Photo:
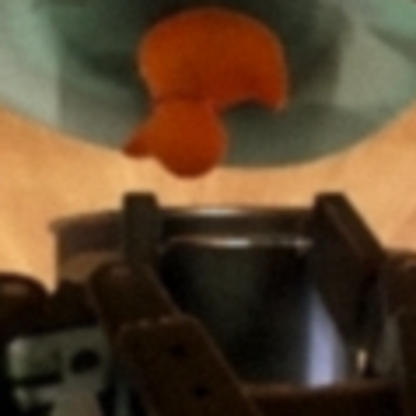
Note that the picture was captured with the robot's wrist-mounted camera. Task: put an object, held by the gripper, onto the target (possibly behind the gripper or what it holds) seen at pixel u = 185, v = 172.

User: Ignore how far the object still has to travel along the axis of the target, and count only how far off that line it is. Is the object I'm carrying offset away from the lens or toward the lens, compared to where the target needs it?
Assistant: It's offset away from the lens.
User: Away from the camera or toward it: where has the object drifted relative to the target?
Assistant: Away from it
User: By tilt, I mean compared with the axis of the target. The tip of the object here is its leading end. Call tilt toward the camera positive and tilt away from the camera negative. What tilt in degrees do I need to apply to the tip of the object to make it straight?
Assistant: -14°
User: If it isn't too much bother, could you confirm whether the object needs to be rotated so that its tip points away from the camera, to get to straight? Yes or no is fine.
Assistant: Yes
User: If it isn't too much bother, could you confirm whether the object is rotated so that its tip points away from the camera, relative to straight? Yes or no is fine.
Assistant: No
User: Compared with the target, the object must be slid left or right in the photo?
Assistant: Left
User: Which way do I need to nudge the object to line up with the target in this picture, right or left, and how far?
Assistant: Left, 7.7 mm
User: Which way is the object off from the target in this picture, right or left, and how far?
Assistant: Right, 7.7 mm
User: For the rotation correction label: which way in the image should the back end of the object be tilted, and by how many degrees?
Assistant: Left, 6°
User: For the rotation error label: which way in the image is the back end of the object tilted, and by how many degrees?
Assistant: Right, 6°
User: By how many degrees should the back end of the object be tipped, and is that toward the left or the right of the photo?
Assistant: 6°, toward the left.
